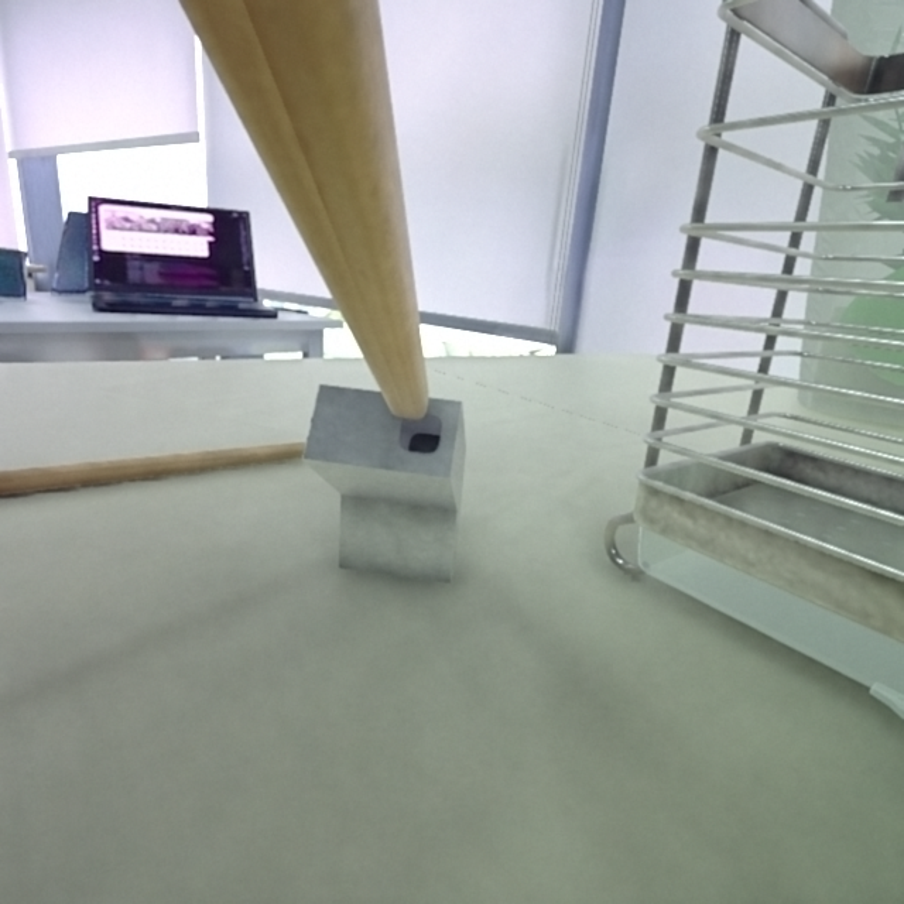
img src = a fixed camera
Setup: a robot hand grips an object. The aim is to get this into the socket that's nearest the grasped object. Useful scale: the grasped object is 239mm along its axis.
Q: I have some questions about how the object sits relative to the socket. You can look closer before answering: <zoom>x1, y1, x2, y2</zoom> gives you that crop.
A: <zoom>330, 310, 530, 510</zoom>
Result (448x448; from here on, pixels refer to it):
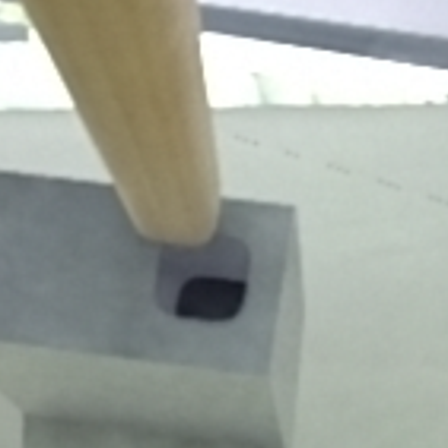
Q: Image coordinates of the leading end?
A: [179, 207]
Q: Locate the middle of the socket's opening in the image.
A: [202, 275]
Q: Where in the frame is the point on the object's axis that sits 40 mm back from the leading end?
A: [139, 75]
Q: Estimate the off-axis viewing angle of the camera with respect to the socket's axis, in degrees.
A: 18.9°
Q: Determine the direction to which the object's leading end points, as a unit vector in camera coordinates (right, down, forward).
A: [-0.01, 0.11, 0.99]
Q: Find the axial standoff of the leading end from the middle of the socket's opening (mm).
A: 3 mm
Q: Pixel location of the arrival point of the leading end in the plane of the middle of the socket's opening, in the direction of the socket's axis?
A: [183, 217]
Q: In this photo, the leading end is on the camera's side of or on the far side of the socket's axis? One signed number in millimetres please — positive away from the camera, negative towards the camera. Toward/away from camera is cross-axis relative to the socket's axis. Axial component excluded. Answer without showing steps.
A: 6
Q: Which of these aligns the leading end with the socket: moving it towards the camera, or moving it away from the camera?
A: Towards
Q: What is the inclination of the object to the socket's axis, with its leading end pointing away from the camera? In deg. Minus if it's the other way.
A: 10.1
